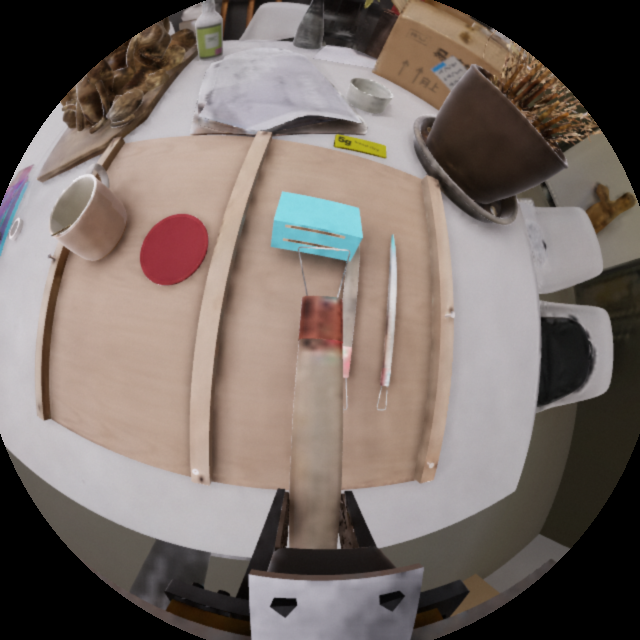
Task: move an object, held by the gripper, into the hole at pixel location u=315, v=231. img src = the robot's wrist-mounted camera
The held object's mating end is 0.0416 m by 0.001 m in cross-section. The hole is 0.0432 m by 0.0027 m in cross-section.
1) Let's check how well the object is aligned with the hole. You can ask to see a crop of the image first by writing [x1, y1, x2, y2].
[150, 190, 450, 490]
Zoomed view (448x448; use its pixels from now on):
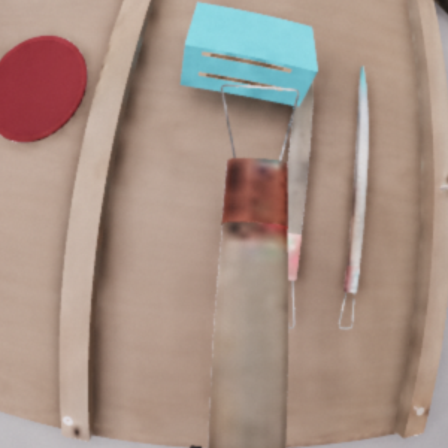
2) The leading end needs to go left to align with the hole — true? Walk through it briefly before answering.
Leading end at (260, 86), hole at (247, 61)
Gap along the axis ≈ 23.0 mm
Pushed straight in, it lands at (261, 58)
Its miss has a component of 14.0 px right
Scale that way ≈ 1.74 px/mm
Offset = 14.0 / 1.74 = 8.0 mm
Final answer: Yes
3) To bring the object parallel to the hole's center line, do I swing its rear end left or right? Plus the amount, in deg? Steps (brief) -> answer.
Leading end at (260, 86)
50 mm back along its center line: (257, 166)
If it were straight, that would be at (257, 165)
The difference has a component of 0.1 px right
At about 2.24 px/mm, that's 0.1 / 2.24 = 0.0 mm
Its rear end leans asin(0.0 / 50) = 0° that way
Final answer: 0°
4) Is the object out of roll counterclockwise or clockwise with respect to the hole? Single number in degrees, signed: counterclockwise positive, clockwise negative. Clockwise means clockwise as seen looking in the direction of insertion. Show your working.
Across its leading end, its midline runs from (222, 84) to (298, 89)
Matched to the hole, that would run from (222, 79) to (296, 94)
So it's rolled about 10° counterclockwise
Final answer: 10
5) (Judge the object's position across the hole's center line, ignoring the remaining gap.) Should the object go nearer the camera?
No
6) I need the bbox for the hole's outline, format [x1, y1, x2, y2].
[210, 53, 283, 69]
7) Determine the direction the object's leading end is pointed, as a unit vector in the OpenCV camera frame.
[0.04, -0.89, 0.46]
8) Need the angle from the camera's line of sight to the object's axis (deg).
45°
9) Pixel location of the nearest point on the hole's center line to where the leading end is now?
(245, 89)
